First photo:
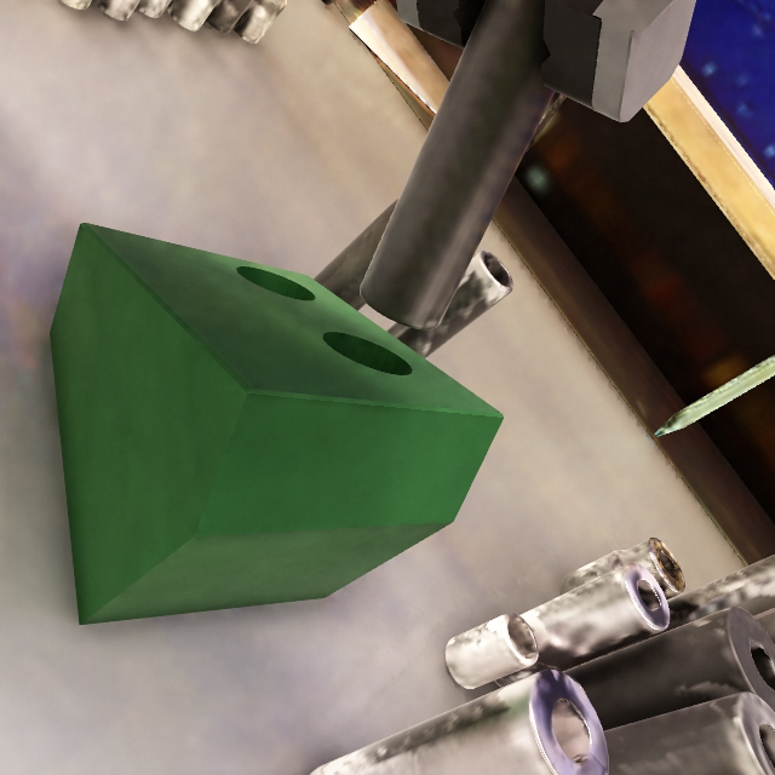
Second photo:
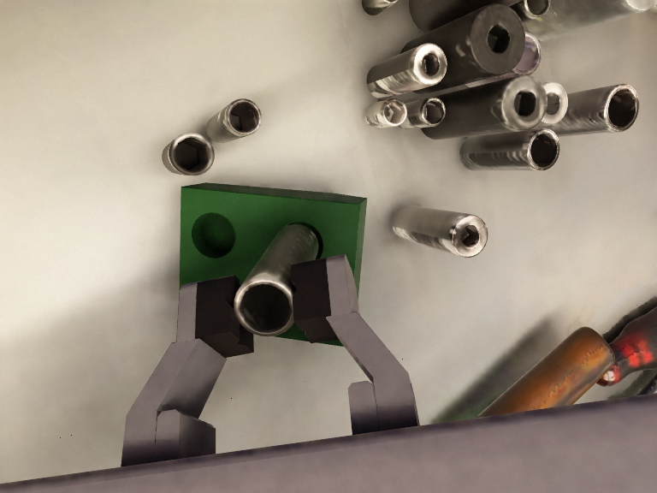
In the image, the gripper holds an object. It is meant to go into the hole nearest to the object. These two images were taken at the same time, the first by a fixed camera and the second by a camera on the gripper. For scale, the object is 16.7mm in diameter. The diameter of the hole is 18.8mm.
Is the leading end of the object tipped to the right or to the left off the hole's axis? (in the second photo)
Left
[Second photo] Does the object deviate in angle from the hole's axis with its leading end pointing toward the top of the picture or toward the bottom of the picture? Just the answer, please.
Up
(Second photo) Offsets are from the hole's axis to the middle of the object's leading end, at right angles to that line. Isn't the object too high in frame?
Yes
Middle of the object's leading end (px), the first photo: [398, 309]
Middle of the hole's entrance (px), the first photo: [367, 352]
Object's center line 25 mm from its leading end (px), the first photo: [454, 188]
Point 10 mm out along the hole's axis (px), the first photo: [387, 306]
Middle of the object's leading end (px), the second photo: [296, 245]
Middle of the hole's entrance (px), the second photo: [299, 245]
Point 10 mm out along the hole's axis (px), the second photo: [293, 250]
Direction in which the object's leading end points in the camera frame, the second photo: [0.07, -0.26, 0.96]
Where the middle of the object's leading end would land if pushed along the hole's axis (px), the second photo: [302, 240]
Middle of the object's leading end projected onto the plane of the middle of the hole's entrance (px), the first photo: [378, 356]
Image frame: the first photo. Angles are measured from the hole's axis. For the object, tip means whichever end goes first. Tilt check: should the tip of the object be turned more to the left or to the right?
right
